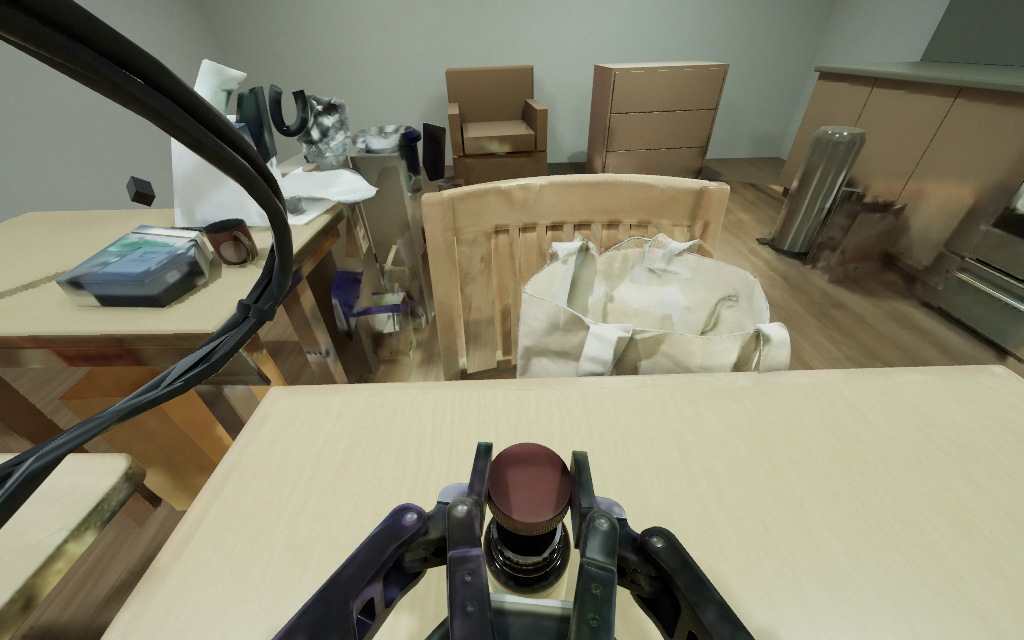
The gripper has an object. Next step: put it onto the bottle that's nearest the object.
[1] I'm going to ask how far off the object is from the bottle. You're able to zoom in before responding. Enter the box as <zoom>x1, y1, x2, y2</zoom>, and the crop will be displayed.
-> <zoom>430, 390, 640, 600</zoom>
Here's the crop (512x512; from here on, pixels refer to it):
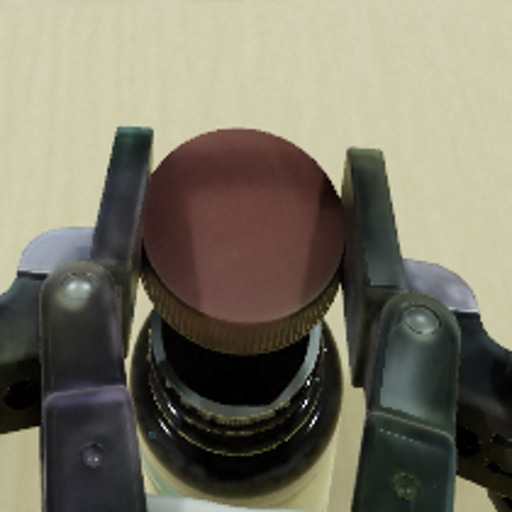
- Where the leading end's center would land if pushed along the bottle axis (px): (239, 288)
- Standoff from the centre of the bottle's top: 17 mm
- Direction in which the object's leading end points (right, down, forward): [-0.04, 0.79, 0.61]
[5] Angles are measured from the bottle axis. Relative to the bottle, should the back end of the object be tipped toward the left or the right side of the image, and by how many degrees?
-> Toward the left side, 4.0 degrees
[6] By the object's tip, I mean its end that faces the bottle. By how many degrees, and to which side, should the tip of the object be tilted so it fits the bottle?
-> 4.0° to the right
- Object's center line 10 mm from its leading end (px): (242, 218)
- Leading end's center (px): (239, 244)
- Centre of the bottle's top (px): (235, 322)
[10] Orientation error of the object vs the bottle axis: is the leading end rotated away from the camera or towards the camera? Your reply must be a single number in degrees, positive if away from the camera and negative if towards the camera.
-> 1.2
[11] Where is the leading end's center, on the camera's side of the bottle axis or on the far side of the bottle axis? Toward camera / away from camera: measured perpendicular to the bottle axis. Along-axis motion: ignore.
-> Far side
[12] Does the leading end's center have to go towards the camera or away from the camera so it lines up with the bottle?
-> Towards
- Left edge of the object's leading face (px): (135, 240)
